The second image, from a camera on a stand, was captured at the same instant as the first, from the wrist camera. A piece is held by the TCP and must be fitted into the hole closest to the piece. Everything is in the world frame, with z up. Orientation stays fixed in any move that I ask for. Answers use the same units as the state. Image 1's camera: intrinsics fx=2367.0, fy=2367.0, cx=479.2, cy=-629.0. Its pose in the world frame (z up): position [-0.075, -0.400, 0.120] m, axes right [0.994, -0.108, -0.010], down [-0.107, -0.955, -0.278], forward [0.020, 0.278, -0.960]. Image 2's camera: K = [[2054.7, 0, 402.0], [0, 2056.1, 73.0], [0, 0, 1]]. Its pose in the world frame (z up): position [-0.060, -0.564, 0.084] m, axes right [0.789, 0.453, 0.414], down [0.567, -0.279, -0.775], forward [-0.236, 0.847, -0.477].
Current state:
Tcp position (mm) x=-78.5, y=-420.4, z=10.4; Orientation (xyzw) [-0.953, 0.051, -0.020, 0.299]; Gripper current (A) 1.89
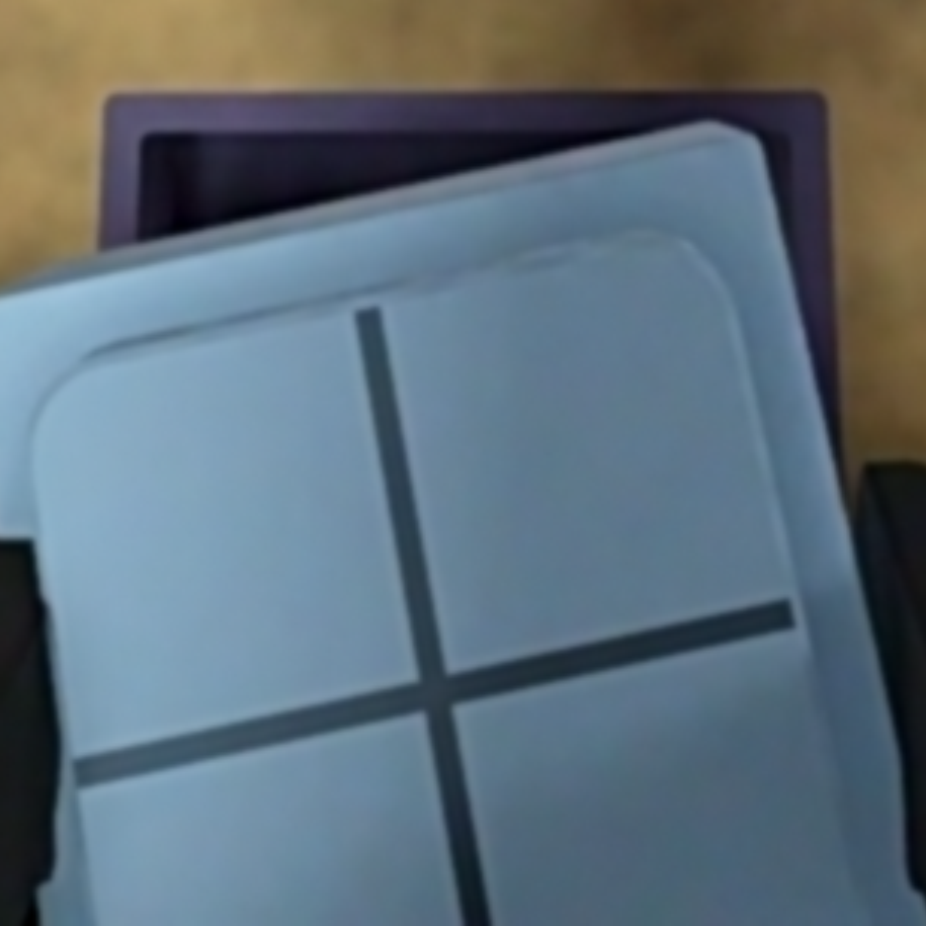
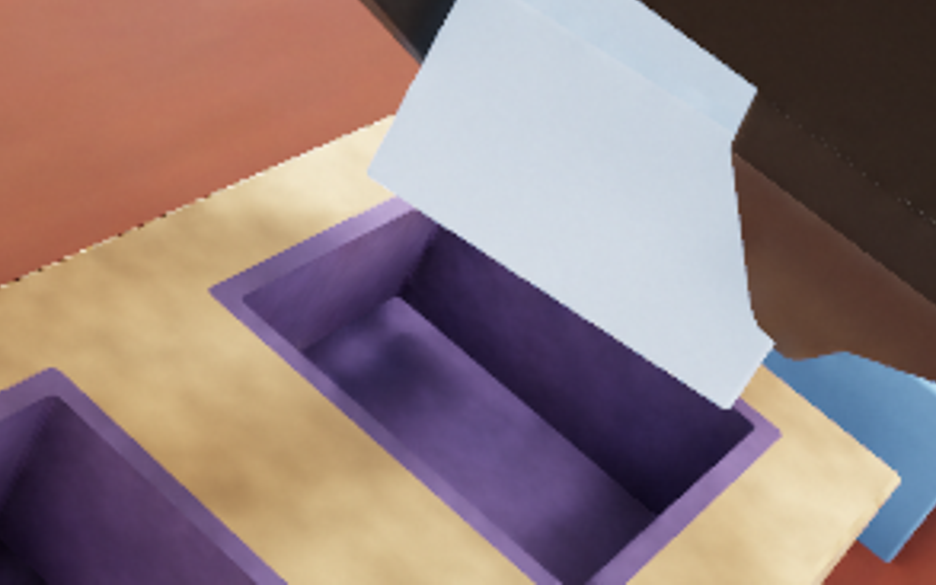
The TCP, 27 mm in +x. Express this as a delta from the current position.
x=27.0, y=0.0, z=0.0
